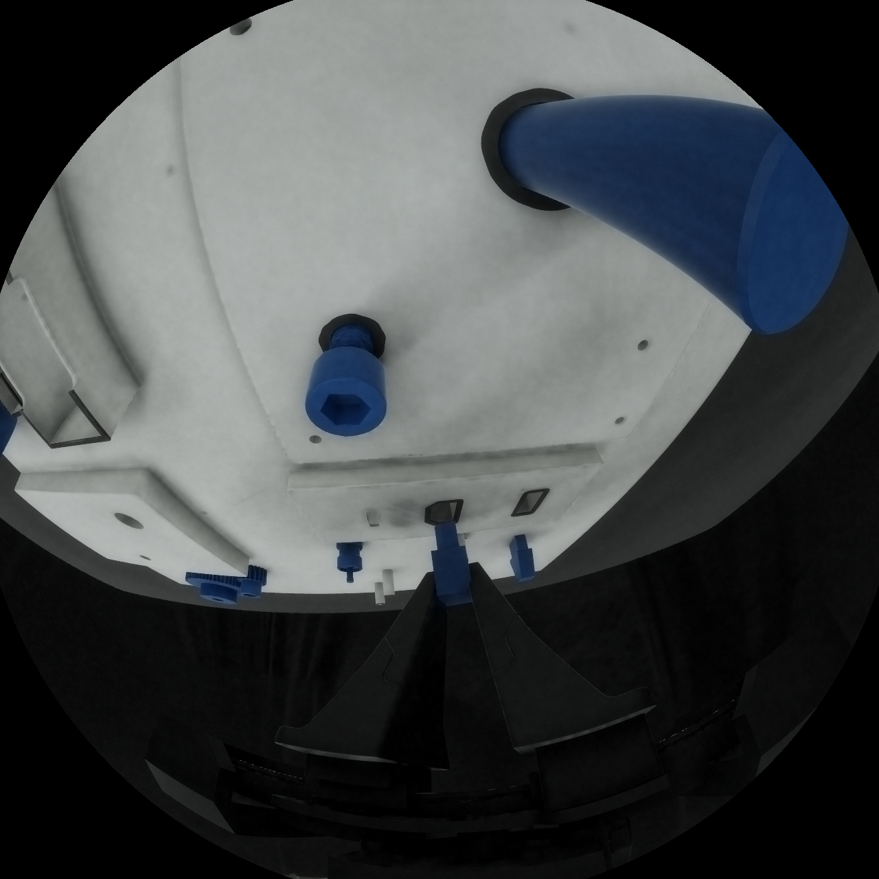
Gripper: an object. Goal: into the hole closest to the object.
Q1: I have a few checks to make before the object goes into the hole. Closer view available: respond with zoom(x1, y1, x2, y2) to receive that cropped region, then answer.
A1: zoom(340, 490, 500, 650)
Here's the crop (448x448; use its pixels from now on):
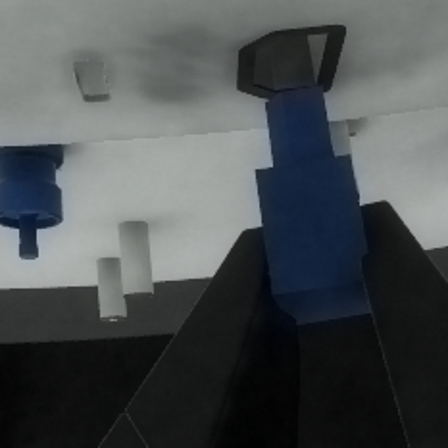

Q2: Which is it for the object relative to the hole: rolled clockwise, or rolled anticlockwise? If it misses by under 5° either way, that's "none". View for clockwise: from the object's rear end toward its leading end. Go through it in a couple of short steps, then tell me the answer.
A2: Across its leading end, its midline runs from [270, 120] to [326, 111]
Matched to the hole, that would run from [270, 119] to [326, 113]
So it's rolled about 8° anticlockwise
Answer: anticlockwise

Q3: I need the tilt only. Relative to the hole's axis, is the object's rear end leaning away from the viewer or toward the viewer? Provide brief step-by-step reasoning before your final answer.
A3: If it were straight, the object would be seen about 69° from end-on
It's seen about 66° from end-on
Its rear end leans 69 - 66 = 3° toward the viewer, so its leading end points away from the viewer
Answer: toward

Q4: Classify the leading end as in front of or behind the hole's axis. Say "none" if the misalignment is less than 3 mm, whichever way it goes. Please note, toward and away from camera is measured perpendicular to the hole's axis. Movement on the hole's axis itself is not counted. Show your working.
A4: Leading end at [298, 116], hole at [288, 66]
Gap along the axis ≈ 7.1 mm
Pushed straight in, it lands at [291, 70]
Its miss has a component of 4.8 px away from the viewer
Scale that way ≈ 2.86 px/mm
Offset = 4.8 / 2.86 = 1.7 mm
Answer: none

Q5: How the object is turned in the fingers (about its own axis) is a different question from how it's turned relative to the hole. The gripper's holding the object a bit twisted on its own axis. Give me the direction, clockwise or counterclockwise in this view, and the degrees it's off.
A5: Clockwise, 7°

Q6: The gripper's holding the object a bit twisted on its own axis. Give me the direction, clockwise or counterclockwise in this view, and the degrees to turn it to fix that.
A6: Counterclockwise, 7°

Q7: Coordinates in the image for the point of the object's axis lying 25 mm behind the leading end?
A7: [325, 288]

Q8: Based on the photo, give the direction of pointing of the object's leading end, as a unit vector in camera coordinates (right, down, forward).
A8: [-0.13, -0.75, 0.65]

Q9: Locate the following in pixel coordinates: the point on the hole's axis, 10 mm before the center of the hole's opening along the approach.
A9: [298, 131]
